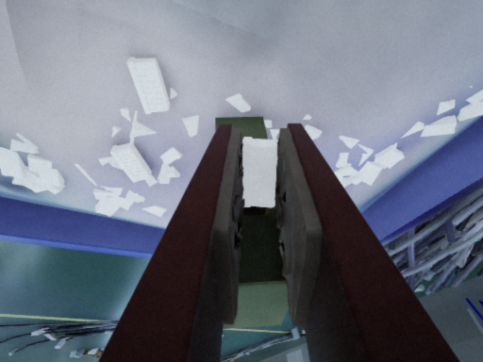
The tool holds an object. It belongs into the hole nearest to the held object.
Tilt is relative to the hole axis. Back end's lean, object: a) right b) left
b
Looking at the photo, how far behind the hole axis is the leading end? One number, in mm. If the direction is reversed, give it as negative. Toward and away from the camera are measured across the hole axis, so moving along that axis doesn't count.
1
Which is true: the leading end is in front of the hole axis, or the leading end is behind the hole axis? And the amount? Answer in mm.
Behind, 1 mm
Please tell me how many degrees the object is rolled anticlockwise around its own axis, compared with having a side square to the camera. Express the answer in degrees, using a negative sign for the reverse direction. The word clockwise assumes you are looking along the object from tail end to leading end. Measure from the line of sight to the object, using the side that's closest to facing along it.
-5
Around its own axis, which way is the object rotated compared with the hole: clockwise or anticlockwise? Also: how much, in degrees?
Clockwise, 13°
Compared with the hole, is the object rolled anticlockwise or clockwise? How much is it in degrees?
Clockwise, 13°
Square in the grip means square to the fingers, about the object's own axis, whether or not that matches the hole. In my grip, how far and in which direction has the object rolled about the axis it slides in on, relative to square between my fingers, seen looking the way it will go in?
7° clockwise
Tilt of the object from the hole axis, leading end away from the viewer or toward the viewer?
Toward
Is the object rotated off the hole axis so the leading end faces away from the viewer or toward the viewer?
Toward
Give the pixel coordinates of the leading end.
(259, 203)
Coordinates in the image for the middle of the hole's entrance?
(251, 207)
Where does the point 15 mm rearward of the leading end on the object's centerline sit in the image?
(260, 159)
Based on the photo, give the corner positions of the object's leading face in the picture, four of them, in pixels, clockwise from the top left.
(245, 197), (275, 200), (274, 210), (242, 207)
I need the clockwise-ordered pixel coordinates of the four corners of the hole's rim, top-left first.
(233, 200), (267, 199), (269, 214), (234, 216)
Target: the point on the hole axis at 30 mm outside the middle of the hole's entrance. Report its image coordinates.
(257, 124)
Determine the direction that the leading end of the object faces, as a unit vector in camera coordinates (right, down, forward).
[0.02, 0.85, 0.52]
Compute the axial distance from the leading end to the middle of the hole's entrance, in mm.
1 mm
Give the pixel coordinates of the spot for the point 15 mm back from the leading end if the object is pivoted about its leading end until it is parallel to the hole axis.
(263, 167)
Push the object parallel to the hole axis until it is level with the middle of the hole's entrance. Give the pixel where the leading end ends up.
(259, 206)
